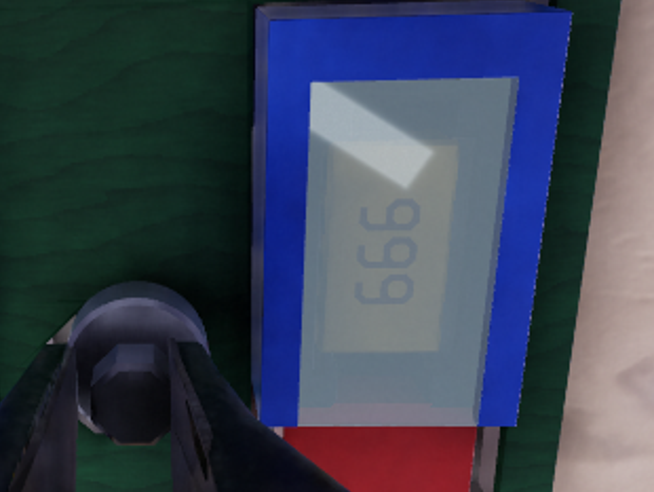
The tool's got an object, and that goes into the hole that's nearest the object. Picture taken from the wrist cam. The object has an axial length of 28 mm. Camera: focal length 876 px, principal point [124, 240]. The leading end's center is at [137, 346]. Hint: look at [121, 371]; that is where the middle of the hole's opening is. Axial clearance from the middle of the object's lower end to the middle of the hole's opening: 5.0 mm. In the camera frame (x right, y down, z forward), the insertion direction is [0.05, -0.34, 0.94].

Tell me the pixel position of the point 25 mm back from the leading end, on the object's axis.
[135, 399]
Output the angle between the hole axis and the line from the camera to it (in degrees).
29°
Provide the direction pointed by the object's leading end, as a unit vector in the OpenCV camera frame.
[0.03, -0.22, 0.97]
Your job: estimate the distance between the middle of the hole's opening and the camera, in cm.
17.4 cm
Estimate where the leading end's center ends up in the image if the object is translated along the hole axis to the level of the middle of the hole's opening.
[138, 334]
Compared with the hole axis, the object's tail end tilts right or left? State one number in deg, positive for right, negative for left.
0
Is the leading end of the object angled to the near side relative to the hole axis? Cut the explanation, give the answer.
No
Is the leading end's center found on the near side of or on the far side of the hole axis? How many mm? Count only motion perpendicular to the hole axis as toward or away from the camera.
Near side, 8.4 mm
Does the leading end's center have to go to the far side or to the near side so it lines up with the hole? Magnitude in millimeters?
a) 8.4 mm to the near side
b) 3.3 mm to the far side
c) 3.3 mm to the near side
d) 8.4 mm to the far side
d
